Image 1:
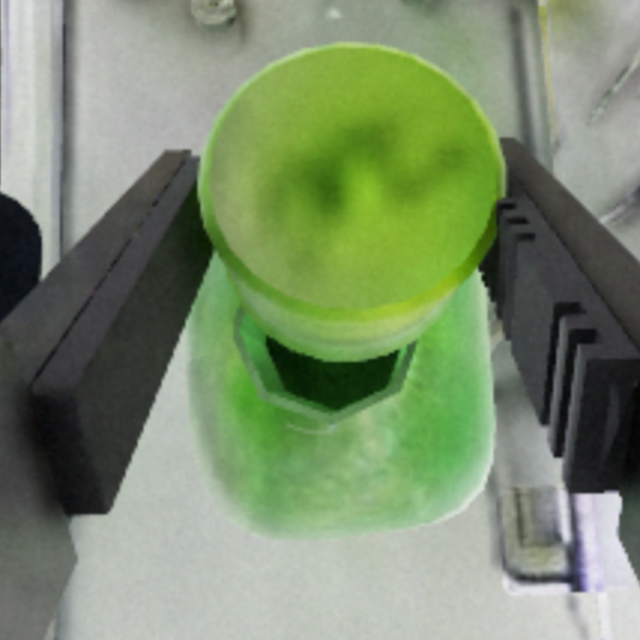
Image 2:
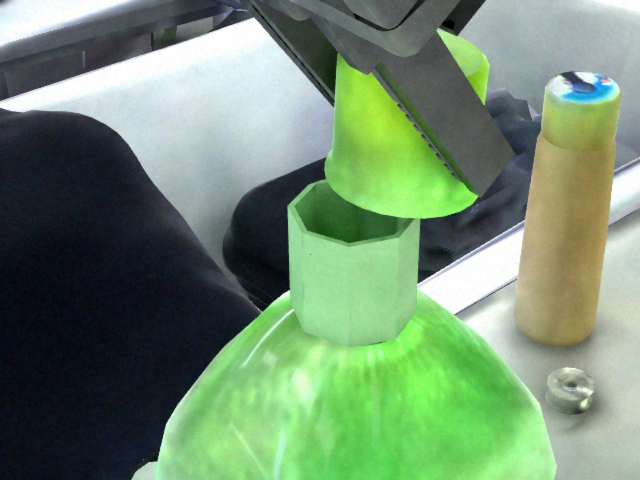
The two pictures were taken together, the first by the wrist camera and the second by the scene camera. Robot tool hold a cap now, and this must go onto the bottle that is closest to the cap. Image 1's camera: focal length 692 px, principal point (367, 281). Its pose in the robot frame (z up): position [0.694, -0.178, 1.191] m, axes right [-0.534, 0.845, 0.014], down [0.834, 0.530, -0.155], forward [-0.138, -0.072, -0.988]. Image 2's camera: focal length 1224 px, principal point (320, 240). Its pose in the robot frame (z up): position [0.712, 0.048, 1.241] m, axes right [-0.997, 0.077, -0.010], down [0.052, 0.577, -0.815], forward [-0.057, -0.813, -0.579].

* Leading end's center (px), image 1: (345, 242)
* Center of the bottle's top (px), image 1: (327, 324)
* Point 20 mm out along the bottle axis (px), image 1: (321, 310)
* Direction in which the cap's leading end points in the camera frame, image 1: [0.00, 0.23, 0.97]
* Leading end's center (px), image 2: (402, 179)
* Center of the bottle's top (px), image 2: (354, 208)
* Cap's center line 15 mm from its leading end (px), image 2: (408, 122)
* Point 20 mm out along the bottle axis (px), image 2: (354, 133)
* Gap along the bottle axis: 4.6 mm
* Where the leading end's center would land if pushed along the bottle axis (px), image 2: (402, 195)
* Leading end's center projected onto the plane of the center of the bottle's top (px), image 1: (345, 248)

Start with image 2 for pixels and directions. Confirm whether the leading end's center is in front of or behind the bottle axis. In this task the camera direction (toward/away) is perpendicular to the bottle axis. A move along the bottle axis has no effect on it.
Behind

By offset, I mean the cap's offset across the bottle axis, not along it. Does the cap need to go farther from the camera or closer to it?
Closer to the camera, by 5.7 mm.

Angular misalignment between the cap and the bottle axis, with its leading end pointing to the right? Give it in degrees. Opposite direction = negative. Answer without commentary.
-2.8

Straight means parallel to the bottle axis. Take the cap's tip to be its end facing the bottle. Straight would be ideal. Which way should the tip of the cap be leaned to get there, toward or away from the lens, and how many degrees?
Away from the lens, 3.2°

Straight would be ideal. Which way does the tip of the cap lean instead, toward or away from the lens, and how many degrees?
Toward the lens, 3.2°

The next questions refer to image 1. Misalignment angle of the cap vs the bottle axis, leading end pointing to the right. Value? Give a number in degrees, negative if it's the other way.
0.6

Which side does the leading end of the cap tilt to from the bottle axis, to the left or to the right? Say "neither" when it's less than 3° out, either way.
neither

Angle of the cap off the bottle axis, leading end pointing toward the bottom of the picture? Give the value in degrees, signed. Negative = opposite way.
4.2
